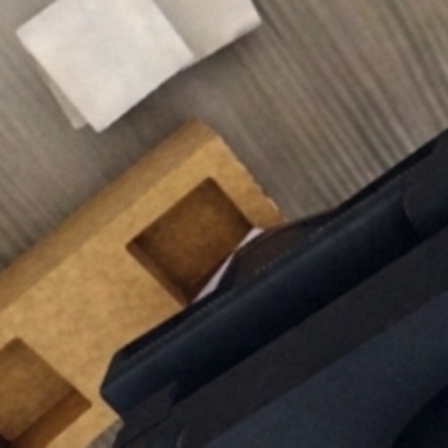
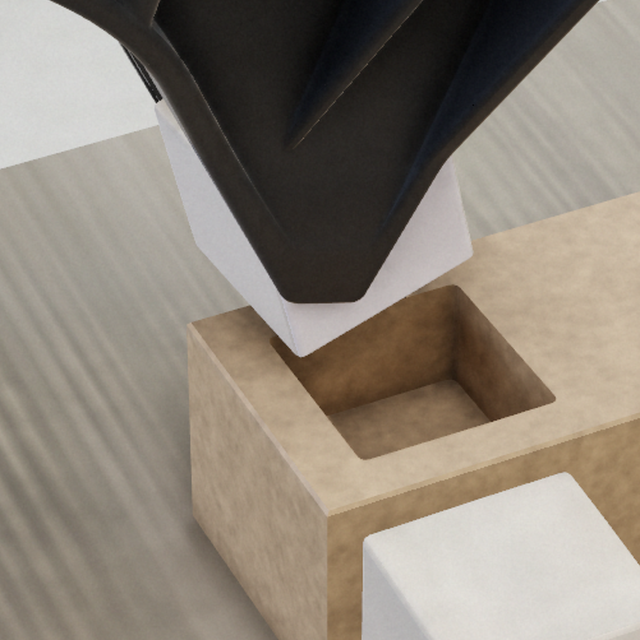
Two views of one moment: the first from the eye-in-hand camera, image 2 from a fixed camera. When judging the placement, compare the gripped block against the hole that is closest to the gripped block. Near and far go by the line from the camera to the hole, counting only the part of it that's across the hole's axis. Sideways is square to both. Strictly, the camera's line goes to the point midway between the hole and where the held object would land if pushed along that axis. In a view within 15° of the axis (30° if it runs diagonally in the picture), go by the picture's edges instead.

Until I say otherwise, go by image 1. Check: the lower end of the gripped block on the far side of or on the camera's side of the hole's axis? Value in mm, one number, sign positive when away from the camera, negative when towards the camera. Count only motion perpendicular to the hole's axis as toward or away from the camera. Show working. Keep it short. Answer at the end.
Image 1: leading end at (256, 300), hole at (201, 247)
Image 2: leading end at (333, 248), hole at (411, 369)
Let g be the gap along the axis, d the offset away from image 1's camera, and s the offset to the right in image 1
s ≈ 5.6 mm
In image 1 it looks 20.6 mm out along the axis: 0.38 g + 0.92 d - 0.04 s = 20.6
In image 2 it looks 16.8 mm out along the axis: 0.78 g + 0.6 d - 0.2 s = 16.8
Solving: g = 8.2 mm, d = 19.3 mm
Final answer: 19.3
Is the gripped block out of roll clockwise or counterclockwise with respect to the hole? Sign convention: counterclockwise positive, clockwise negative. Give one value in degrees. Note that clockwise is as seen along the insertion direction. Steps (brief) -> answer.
Across its leading end, its midline runs from (222, 344) to (288, 258)
Matched to the hole, that would run from (219, 341) to (291, 262)
So it's rolled about 5° counterclockwise
Final answer: 5
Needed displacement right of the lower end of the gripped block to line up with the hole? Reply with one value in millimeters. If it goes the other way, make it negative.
-5.6
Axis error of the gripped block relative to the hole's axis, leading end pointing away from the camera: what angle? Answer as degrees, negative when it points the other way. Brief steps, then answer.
Leading end at (256, 300)
10 mm back along its center line: (271, 307)
If it were straight, that would be at (266, 316)
The difference has a component of 4.2 px towards the camera
At about 3.34 px/mm, that's 4.2 / 3.34 = 1.3 mm
Its rear end leans asin(1.3 / 10) = 7° that way, so its leading end points away from the camera
Final answer: 7
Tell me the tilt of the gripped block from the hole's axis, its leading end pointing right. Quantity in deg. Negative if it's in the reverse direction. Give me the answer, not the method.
-13
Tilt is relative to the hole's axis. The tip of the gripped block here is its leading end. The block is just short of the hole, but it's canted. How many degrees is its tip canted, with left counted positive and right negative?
+13°
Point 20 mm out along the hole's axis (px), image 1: (215, 274)
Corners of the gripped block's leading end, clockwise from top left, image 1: (254, 225), (321, 290), (258, 376), (184, 311)
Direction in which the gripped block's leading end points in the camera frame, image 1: [-0.45, 0.07, 0.89]
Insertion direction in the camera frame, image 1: [-0.33, -0.15, 0.93]
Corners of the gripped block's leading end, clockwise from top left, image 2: (193, 242), (366, 141), (476, 255), (298, 362)
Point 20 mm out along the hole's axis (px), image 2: (413, 254)
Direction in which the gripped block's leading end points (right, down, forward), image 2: [0.17, 0.63, 0.76]
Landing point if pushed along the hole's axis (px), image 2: (333, 296)
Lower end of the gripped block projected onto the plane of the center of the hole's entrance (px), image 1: (249, 288)
